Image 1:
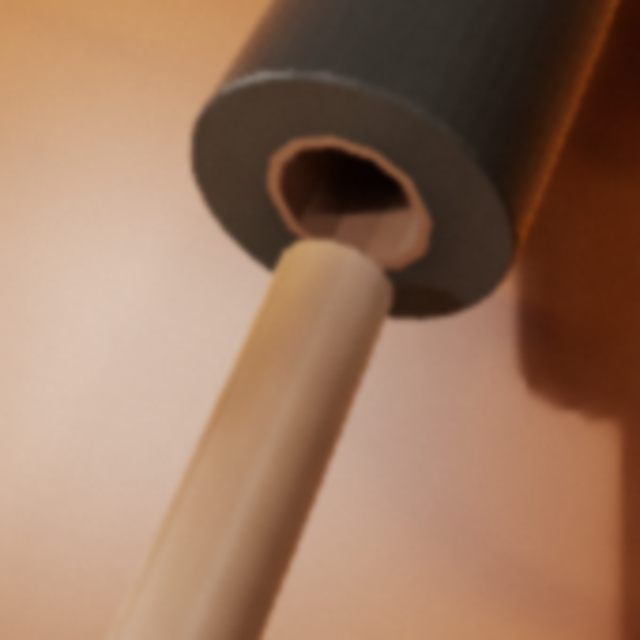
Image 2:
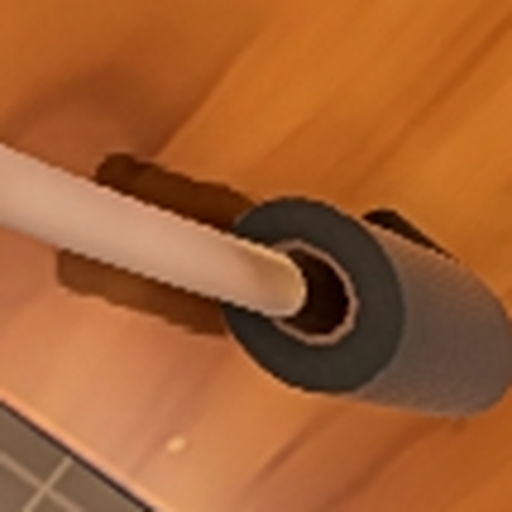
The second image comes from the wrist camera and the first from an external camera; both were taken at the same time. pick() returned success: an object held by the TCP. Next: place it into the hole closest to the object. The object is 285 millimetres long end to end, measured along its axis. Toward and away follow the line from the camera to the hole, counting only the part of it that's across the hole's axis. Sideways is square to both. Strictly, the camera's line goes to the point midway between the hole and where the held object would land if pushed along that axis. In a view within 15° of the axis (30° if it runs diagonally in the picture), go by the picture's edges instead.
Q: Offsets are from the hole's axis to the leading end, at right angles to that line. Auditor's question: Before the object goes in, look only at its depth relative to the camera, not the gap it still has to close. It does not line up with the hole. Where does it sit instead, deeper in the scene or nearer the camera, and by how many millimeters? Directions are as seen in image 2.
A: Deeper in the scene, 2 mm

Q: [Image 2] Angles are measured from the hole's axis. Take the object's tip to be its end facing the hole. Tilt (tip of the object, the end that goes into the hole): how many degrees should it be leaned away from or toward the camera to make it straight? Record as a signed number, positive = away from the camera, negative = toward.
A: 4°

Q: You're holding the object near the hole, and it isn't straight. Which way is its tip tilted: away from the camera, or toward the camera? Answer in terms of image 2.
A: toward

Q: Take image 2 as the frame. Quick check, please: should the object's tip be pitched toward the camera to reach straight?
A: No
